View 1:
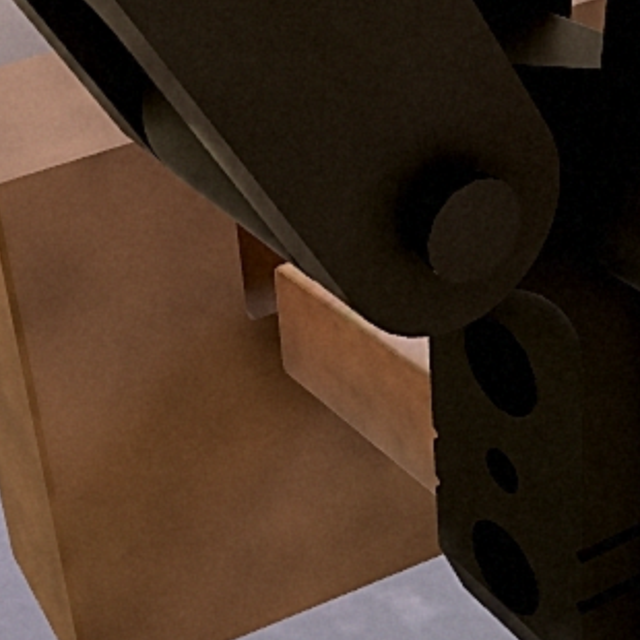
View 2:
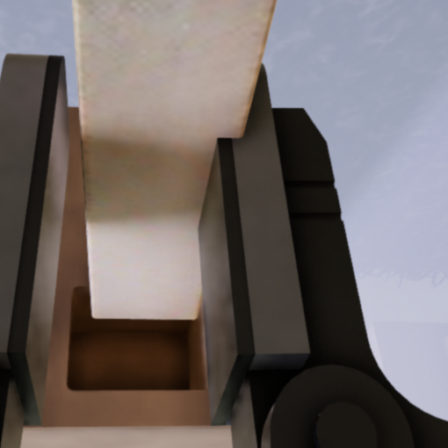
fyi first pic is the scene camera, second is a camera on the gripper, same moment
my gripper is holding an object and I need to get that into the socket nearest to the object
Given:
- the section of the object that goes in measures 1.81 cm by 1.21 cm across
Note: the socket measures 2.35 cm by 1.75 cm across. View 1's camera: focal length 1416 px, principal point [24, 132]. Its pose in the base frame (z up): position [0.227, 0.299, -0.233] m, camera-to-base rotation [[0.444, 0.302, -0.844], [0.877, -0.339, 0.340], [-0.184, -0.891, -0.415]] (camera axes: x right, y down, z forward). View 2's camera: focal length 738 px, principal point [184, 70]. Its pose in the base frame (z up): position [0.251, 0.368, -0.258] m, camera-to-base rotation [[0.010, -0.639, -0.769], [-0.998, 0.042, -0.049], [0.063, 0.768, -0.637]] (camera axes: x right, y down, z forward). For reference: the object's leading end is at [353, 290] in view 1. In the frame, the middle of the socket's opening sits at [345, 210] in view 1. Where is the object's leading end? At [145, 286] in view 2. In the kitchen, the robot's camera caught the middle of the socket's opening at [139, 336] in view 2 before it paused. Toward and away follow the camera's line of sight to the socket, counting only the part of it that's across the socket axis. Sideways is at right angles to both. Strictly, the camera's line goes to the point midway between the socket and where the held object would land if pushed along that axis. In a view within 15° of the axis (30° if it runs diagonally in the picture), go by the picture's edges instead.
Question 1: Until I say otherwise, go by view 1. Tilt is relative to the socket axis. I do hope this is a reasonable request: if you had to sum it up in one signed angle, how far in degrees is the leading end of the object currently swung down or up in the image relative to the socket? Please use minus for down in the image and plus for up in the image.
-3°
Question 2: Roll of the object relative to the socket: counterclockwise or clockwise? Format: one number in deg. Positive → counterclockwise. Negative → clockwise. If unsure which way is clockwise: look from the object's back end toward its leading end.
-2
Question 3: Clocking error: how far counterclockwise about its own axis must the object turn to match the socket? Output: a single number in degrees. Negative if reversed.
+2
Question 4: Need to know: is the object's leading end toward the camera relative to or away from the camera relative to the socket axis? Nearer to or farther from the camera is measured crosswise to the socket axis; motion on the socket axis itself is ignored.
away
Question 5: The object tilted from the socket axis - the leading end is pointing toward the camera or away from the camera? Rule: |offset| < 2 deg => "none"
none
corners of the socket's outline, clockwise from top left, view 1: [229, 165], [443, 97], [451, 251], [247, 322]
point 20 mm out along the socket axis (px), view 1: [467, 301]
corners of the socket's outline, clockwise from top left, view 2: [72, 286], [204, 287], [211, 390], [66, 390]
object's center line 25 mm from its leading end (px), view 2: [152, 219]
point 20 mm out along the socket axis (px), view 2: [151, 287]
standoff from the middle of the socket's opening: 2.0 mm
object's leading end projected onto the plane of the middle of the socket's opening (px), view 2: [144, 291]
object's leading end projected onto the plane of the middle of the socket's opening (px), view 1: [343, 282]
